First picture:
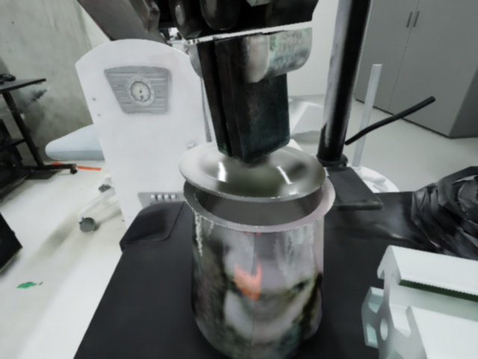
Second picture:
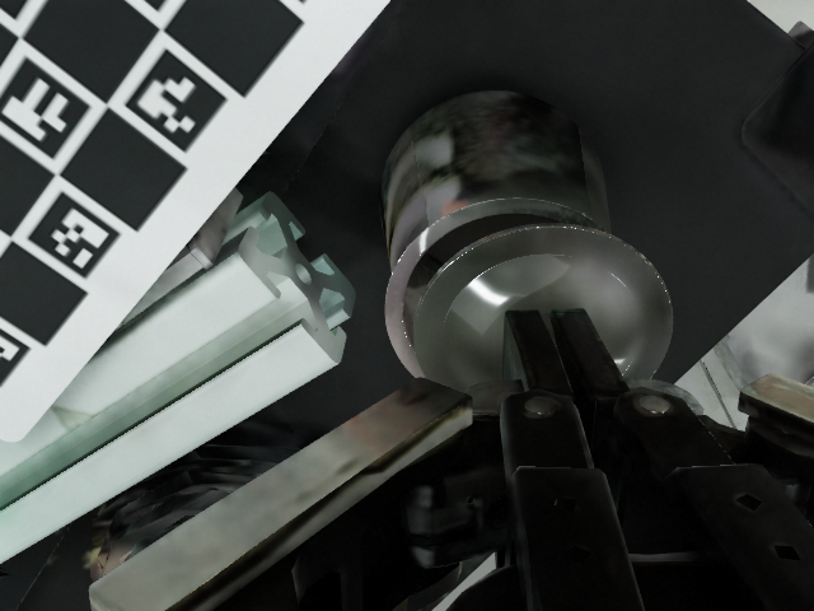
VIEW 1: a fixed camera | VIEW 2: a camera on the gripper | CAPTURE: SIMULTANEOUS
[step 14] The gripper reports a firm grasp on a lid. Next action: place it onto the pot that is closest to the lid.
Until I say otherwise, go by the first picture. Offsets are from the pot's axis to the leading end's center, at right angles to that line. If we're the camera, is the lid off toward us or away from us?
away from us

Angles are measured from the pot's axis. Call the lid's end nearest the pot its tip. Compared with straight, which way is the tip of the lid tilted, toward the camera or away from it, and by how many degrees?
Toward the camera, 4°

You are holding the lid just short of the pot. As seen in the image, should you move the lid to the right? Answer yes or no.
Yes

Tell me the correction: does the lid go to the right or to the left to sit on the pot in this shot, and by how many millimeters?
To the right, 2 millimeters

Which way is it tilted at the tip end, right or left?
left
